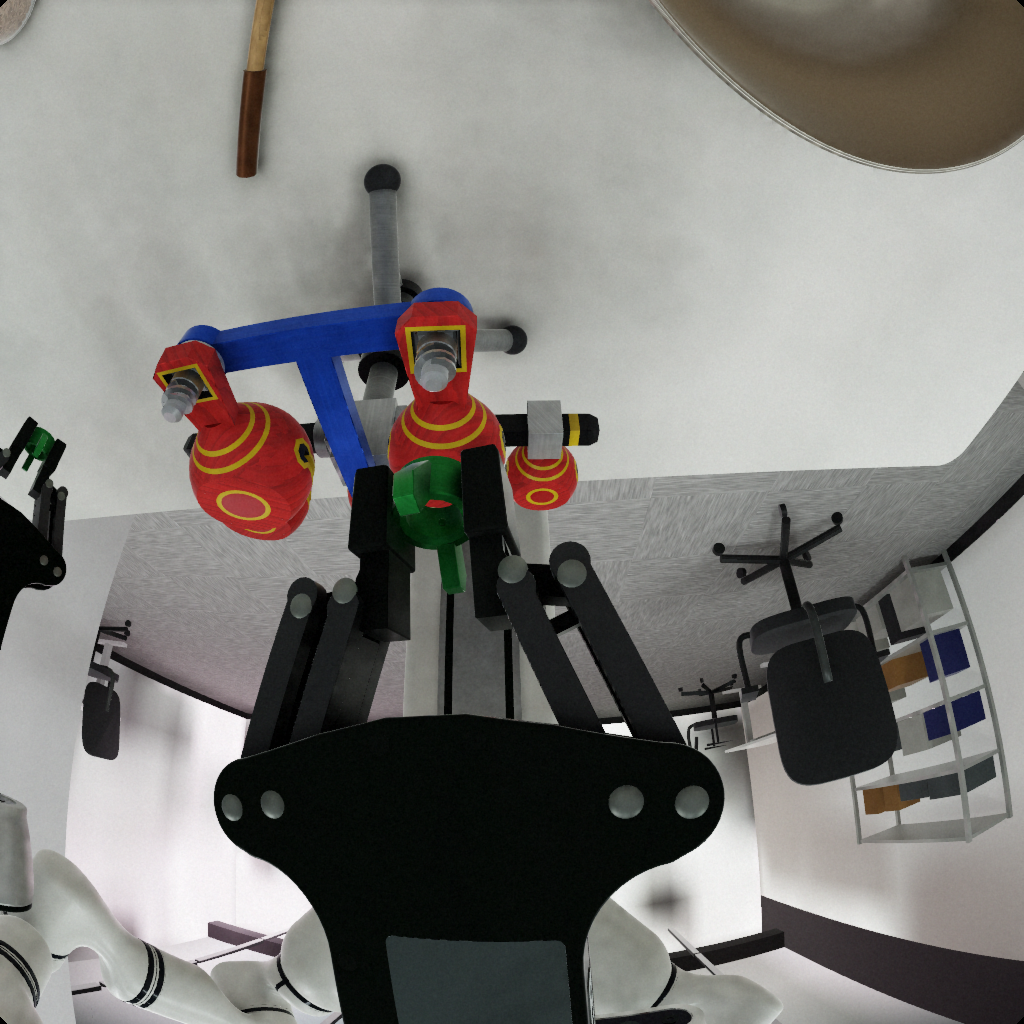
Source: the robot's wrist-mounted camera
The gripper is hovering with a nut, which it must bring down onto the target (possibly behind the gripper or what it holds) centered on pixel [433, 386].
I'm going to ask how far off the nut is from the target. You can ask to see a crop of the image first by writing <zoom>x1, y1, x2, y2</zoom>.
<zoom>260, 330, 560, 630</zoom>
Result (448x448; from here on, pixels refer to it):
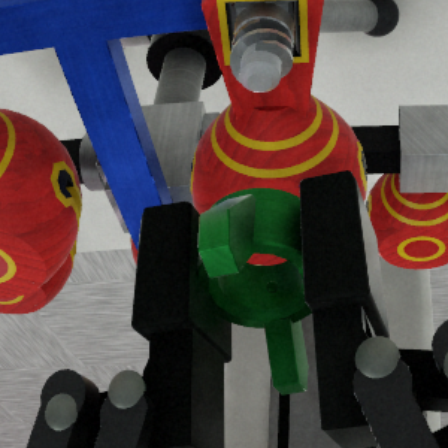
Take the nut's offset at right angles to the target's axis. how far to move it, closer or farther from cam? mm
closer, 2.2 mm
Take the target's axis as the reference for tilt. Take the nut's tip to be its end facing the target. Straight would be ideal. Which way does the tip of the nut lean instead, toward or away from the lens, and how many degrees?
Away from the lens, 9°
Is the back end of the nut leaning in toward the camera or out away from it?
toward
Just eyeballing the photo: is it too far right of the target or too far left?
It's too far right.
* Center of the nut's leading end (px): [263, 231]
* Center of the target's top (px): [258, 83]
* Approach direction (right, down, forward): [-0.03, -0.84, 0.54]
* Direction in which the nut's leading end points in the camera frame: [-0.06, -0.74, 0.67]
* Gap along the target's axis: 29.0 mm
